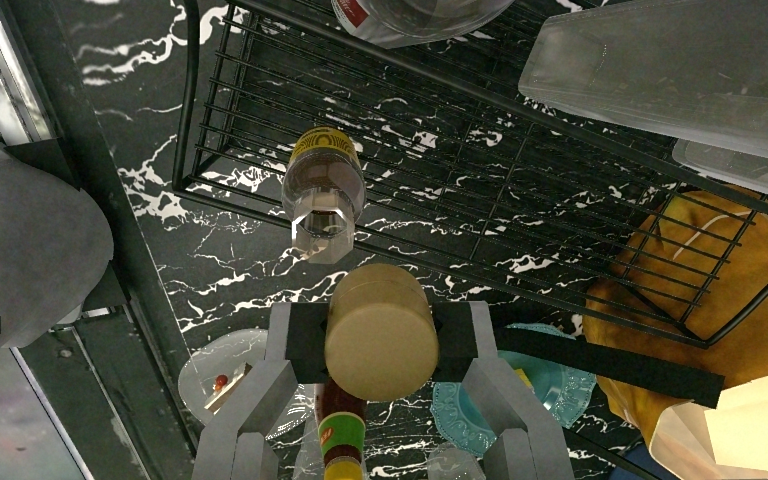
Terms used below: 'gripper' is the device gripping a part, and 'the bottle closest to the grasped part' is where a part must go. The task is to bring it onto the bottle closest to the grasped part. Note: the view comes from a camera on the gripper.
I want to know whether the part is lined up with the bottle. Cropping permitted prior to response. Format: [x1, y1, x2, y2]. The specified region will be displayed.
[230, 170, 480, 420]
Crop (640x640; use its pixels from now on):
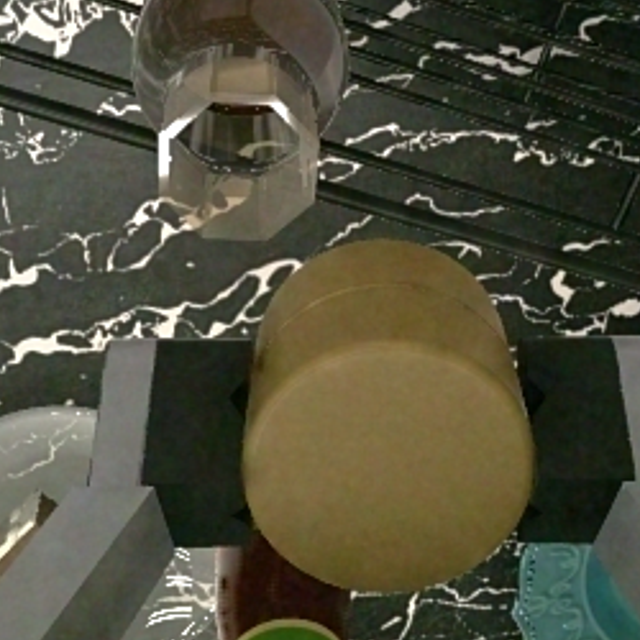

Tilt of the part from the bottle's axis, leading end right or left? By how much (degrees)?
4 deg right

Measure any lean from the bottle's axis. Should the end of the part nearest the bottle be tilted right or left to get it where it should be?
left

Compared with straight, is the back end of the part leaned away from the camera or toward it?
Toward the camera

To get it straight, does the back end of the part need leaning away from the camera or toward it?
Away from the camera

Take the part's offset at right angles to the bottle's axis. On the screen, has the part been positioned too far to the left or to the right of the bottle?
It has been positioned too far to the right.

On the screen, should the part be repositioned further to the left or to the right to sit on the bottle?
It should be repositioned further to the left.

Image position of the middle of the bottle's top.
(238, 168)

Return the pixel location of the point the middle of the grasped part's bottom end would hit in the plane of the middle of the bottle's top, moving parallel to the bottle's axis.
(354, 227)

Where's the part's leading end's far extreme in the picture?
(388, 459)

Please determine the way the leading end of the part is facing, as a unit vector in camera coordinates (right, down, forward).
[-0.05, -0.32, 0.95]

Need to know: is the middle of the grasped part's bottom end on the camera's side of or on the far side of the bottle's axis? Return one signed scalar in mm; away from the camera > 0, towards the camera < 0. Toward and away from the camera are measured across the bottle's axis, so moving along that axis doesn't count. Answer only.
11

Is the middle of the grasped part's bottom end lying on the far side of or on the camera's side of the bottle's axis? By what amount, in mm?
11 mm to the far side

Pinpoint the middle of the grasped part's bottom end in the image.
(380, 352)

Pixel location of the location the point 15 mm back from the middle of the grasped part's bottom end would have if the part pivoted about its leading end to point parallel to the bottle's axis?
(395, 423)
